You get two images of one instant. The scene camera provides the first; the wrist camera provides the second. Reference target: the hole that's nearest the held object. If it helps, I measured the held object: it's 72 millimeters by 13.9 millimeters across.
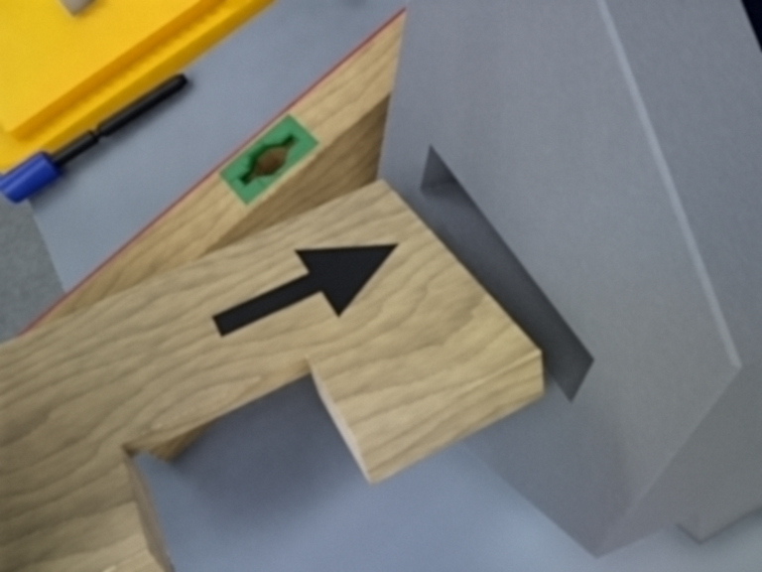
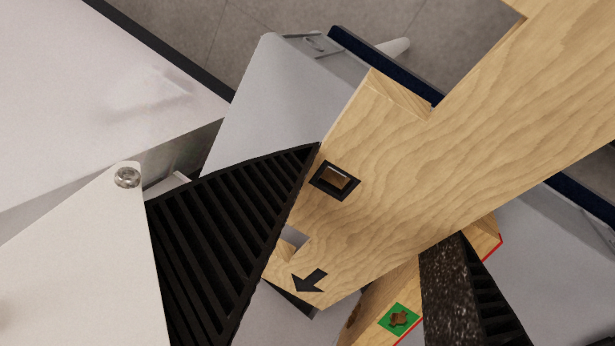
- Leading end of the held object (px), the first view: [454, 274]
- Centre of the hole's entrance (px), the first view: [494, 262]
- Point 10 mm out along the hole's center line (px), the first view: [458, 271]
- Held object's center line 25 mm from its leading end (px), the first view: [358, 320]
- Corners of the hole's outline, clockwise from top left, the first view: [430, 143], [594, 359], [571, 403], [419, 190]
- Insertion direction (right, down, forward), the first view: [0.90, -0.22, 0.38]
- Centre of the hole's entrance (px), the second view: [282, 282]
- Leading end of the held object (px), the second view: [285, 280]
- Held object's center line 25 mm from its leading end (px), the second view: [296, 269]
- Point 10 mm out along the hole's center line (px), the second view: [284, 281]
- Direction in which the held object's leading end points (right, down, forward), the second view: [-0.39, 0.56, 0.73]
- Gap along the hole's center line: 11 mm
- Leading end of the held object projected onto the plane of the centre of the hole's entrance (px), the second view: [281, 281]
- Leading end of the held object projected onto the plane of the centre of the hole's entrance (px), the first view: [495, 264]
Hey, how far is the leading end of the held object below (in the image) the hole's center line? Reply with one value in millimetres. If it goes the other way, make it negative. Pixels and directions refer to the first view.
0
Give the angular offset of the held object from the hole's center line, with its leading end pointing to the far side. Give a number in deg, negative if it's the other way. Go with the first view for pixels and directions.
-10.2
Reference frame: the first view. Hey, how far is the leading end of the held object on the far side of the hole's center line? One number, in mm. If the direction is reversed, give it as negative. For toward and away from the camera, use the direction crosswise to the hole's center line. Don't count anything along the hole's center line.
0
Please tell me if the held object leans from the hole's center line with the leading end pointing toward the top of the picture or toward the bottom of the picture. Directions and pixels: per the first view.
Up
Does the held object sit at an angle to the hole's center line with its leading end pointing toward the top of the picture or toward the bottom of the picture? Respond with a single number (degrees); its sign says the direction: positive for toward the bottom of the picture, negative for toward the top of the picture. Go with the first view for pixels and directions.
-10.7
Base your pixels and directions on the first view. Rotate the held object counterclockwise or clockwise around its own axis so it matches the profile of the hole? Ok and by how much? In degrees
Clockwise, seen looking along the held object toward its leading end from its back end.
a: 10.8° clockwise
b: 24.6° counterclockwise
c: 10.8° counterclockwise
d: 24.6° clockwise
a
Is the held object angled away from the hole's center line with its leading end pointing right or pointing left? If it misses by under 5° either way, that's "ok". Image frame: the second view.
Left
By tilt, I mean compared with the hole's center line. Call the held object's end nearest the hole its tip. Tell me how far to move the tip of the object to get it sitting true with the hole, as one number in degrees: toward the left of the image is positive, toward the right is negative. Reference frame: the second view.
-6.9°
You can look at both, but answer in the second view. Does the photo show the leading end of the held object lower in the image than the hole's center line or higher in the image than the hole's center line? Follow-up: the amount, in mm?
0 mm
